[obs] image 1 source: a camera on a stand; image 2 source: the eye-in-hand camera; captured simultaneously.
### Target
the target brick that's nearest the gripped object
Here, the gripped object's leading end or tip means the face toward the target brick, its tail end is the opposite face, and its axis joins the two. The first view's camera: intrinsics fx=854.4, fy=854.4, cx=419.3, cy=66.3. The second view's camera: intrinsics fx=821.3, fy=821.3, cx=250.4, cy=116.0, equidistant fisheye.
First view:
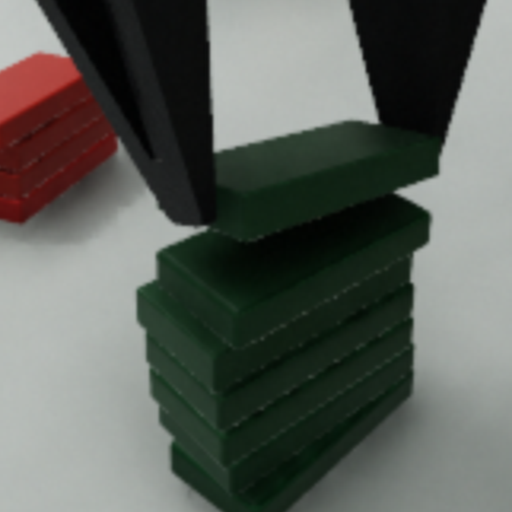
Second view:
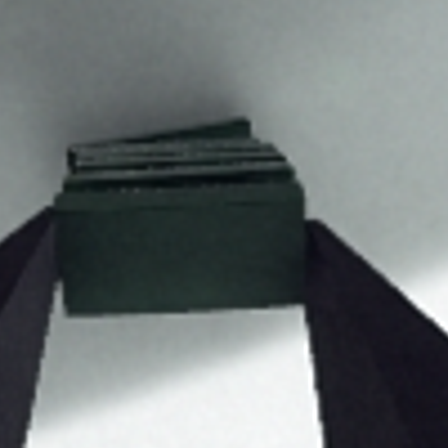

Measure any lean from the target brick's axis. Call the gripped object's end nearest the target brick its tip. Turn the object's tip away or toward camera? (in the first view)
away
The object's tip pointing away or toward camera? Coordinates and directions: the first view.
toward
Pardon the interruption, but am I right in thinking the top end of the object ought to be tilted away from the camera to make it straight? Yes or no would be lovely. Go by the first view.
No
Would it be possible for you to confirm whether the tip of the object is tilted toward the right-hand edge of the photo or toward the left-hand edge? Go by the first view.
It is tilted toward the right-hand edge.
